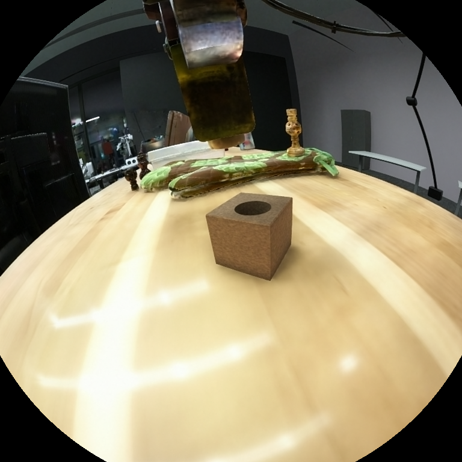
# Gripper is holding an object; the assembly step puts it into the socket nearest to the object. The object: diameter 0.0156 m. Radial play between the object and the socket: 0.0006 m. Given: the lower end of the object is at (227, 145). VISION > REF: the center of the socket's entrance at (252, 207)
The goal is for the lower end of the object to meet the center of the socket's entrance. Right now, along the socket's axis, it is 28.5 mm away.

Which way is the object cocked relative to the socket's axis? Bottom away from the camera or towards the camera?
away
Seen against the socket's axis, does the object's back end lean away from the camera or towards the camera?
towards
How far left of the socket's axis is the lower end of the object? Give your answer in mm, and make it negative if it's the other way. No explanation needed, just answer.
7.8
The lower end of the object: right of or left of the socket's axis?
left
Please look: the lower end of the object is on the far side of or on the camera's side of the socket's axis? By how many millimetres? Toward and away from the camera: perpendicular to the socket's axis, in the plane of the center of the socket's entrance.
far side, 3.1 mm
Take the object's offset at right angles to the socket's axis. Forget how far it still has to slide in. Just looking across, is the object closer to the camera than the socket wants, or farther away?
farther away
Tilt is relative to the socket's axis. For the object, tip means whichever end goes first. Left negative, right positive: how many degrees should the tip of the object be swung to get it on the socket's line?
-4.2°
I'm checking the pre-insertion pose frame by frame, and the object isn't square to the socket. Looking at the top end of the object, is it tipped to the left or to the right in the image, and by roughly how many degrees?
To the left, about 4.2°
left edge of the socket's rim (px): (234, 209)
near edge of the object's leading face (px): (227, 150)
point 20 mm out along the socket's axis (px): (248, 163)
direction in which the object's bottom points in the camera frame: [0.20, 0.73, 0.66]
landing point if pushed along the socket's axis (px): (235, 206)
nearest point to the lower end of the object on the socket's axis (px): (246, 143)
